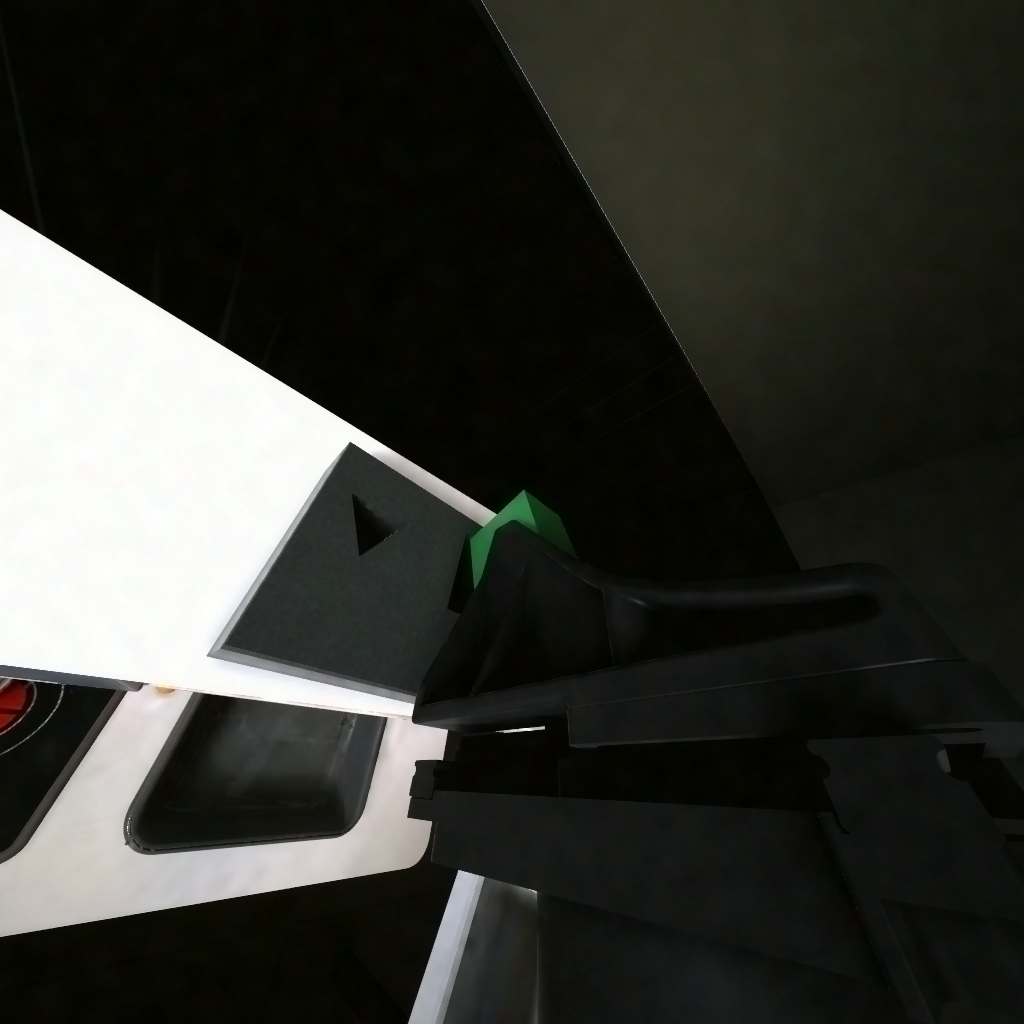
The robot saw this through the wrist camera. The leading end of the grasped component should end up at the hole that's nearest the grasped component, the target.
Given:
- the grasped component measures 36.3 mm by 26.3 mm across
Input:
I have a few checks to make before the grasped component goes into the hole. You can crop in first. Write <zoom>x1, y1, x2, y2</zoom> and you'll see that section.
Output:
<zoom>420, 510, 580, 670</zoom>
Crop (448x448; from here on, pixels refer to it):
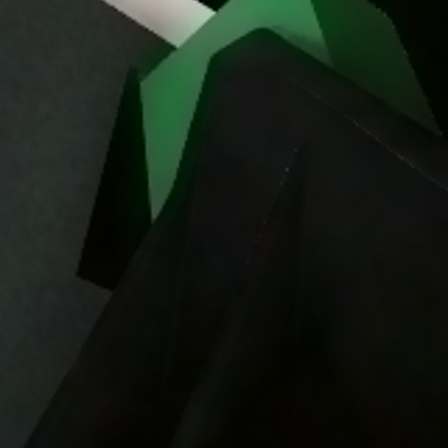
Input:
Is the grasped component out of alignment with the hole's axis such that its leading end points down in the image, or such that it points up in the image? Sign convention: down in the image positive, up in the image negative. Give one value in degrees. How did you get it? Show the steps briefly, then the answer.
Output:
Leading end at (204, 187)
30 mm back along its center line: (329, 82)
If it were straight, that would be at (336, 143)
The difference has a component of 61.2 px up in the image
At about 6.42 px/mm, that's 61.2 / 6.42 = 9.5 mm
Its tail end leans asin(9.5 / 30) = 18° that way, so its leading end points down in the image
So: 18
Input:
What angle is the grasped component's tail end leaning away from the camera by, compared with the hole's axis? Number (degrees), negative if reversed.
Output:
13
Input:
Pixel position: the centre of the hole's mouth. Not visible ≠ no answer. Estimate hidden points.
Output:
(170, 196)
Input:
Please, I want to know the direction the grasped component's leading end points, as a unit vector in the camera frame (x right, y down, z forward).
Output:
[-0.69, 0.63, 0.35]
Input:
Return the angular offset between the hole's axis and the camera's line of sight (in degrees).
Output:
43
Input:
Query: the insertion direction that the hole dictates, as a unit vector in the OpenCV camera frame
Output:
[-0.71, 0.34, 0.62]
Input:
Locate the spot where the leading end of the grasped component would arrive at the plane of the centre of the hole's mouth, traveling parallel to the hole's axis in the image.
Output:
(171, 198)
